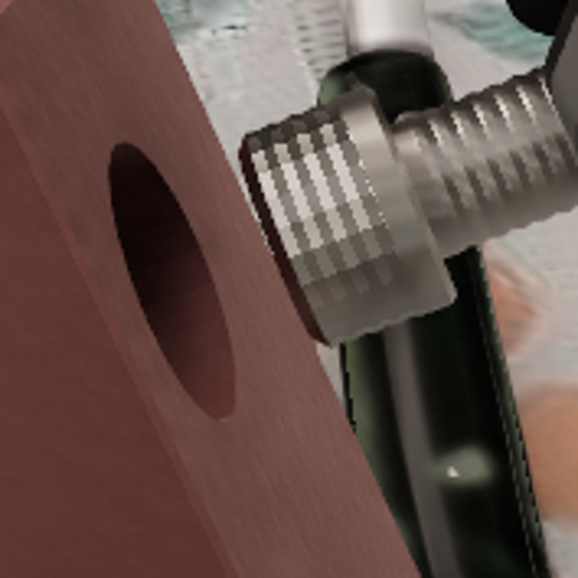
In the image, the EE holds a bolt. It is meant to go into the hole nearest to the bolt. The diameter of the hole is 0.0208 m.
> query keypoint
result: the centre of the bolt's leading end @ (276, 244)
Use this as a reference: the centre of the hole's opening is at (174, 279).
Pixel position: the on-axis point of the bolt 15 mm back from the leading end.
(486, 164)

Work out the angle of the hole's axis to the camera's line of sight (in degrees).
75 degrees

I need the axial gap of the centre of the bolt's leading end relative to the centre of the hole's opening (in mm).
7.8 mm

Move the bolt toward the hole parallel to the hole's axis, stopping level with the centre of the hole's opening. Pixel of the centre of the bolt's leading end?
(173, 282)

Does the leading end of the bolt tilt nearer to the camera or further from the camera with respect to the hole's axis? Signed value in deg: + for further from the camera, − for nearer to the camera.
-8

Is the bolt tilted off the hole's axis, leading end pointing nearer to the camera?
yes
